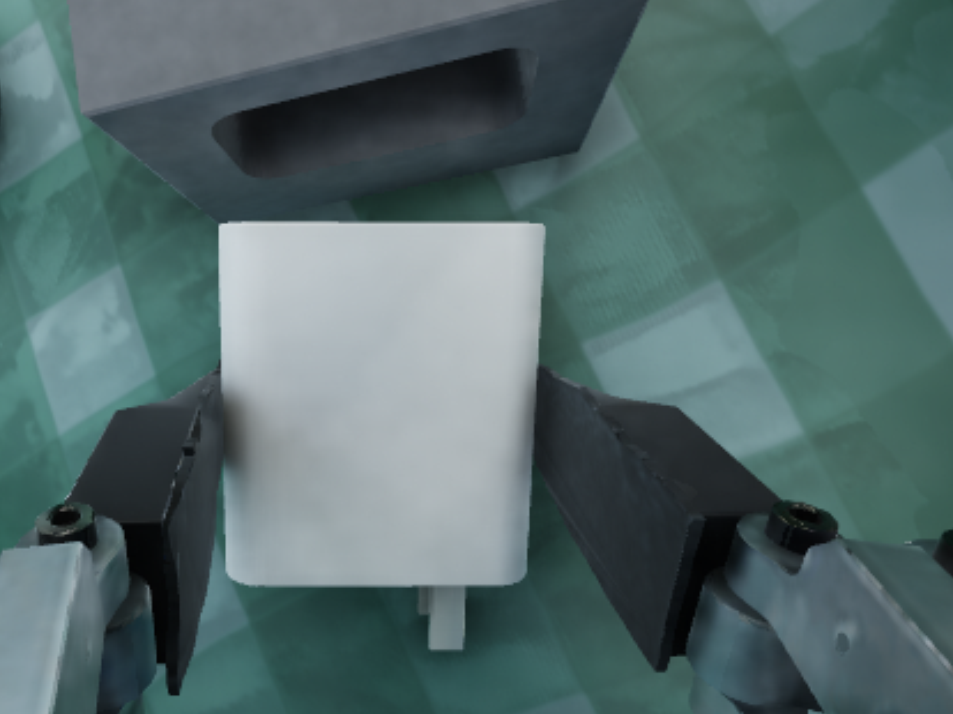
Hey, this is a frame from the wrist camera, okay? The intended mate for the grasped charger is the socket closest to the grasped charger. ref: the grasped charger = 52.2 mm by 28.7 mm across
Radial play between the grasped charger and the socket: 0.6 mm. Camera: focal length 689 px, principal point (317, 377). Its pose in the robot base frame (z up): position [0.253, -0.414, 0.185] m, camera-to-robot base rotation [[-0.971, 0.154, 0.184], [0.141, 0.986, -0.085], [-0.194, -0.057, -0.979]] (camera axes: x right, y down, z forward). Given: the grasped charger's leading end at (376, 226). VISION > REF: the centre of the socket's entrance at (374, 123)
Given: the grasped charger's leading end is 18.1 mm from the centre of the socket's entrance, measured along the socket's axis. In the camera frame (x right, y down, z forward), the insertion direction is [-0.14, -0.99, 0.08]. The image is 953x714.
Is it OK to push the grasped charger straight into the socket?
Not yet. Swing the grasped charger's back end 10 degrees to the right and 13 degrees toward the viewer, pivoting on its leading end. Roll it 11 degrees anticlockwise, as seen from its back end. Shift the grasped charger 2 mm to the right. Then slide it straight in.
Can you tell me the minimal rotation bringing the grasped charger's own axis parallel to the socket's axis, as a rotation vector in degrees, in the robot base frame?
[13, 0, 11]
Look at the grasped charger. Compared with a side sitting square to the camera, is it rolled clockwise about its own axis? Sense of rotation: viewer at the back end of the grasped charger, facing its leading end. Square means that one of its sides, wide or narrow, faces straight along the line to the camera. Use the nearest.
yes
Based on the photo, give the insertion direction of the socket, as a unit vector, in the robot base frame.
[0.00, -1.00, 0.00]
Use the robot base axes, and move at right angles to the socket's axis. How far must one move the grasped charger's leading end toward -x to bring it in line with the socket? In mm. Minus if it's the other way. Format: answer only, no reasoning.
2
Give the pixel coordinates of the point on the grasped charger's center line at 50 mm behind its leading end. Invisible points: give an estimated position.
(372, 504)
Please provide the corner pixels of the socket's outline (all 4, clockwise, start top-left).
(198, 121), (543, 38), (524, 124), (252, 183)
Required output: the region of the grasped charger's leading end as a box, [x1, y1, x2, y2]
[212, 221, 557, 230]
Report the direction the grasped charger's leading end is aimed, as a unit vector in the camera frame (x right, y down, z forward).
[0.00, -0.99, -0.17]
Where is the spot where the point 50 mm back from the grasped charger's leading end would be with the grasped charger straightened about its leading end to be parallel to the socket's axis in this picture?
(421, 518)
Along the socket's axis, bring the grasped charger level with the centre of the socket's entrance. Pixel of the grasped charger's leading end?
(361, 125)
